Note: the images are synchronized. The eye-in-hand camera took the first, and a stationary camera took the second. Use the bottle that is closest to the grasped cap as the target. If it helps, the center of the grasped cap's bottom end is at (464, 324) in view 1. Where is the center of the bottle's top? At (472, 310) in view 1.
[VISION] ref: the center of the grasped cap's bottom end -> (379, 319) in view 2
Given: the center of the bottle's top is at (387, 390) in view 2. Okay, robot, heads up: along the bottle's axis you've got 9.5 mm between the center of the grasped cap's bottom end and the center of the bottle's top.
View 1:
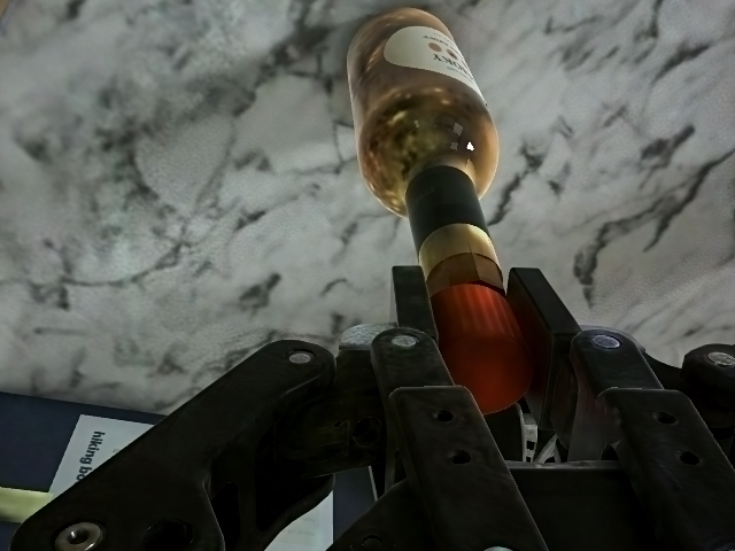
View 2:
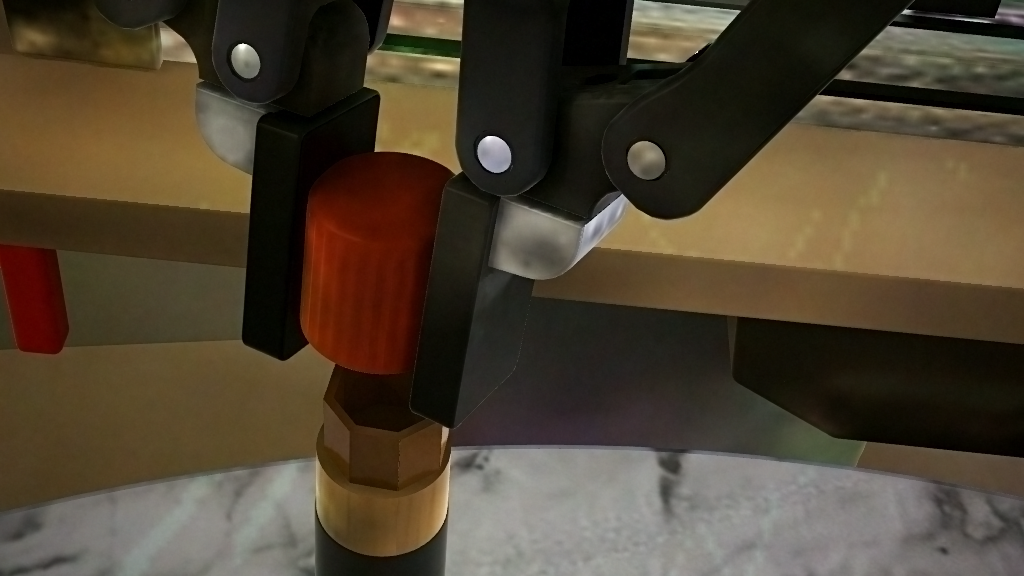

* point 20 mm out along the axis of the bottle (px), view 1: (487, 366)
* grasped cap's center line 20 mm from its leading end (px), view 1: (480, 379)
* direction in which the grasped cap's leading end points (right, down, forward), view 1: [-0.04, -0.53, 0.85]
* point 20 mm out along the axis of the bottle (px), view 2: (390, 291)
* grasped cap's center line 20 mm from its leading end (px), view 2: (385, 207)
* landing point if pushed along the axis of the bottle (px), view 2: (378, 365)
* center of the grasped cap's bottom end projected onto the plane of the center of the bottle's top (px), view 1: (458, 299)

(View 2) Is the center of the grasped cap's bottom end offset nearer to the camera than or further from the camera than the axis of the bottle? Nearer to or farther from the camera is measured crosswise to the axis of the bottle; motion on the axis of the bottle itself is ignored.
further

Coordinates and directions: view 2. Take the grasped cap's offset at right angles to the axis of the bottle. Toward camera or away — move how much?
5.0 mm toward the camera.

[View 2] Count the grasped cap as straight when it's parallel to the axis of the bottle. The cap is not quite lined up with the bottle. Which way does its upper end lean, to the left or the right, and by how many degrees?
To the right, 2°

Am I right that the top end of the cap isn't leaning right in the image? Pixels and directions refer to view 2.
No

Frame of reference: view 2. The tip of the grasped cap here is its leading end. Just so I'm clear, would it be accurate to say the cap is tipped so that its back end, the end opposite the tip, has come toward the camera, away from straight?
No

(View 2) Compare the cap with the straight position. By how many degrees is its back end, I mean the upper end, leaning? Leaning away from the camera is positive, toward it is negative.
+4°

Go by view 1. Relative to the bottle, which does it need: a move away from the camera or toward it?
away

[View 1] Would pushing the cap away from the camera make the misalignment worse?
No
